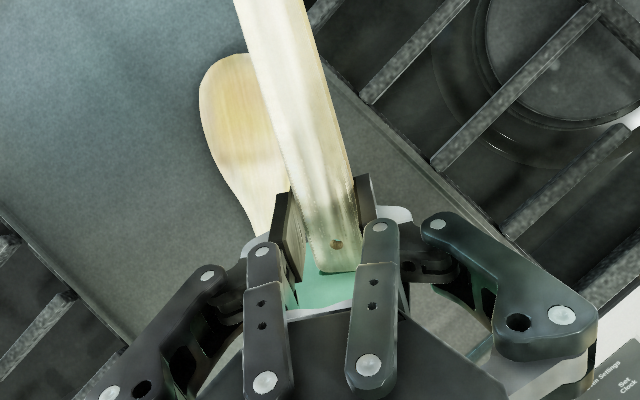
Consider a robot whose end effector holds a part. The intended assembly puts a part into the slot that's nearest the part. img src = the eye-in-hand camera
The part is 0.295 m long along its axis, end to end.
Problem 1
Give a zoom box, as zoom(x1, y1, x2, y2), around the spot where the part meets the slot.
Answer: zoom(180, 40, 460, 320)
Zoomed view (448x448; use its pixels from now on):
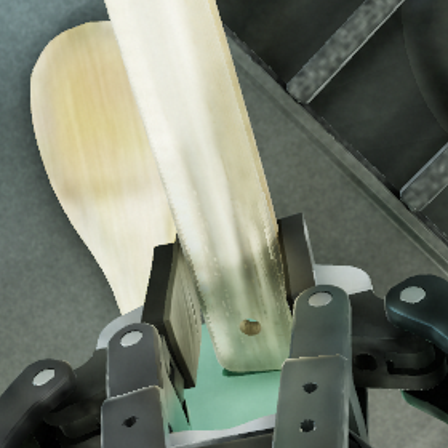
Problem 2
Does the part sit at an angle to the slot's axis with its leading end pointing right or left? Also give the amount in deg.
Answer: Left, 1°
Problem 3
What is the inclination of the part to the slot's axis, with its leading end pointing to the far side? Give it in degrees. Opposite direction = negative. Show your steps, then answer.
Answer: If it were straight, the part would be seen about 57° from end-on
It's seen about 43° from end-on
Its tail end leans 57 - 43 = 14° to the near side, so its leading end points to the far side
Answer: 14
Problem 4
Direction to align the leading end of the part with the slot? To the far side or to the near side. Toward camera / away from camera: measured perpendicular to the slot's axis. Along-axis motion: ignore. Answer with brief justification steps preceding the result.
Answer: Leading end at [263, 363], slot at [265, 365]
Gap along the axis ≈ 1.8 mm
Pushed straight in, it lands at [265, 368]
Its miss has a component of 2.8 px to the near side
Scale that way ≈ 1.82 px/mm
Offset = 2.8 / 1.82 = 1.5 mm
Answer: Far side
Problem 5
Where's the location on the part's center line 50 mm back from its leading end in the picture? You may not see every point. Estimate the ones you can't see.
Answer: [223, 235]
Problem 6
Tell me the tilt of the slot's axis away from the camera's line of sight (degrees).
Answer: 57°
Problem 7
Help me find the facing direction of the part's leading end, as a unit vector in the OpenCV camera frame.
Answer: [0.24, 0.76, 0.61]
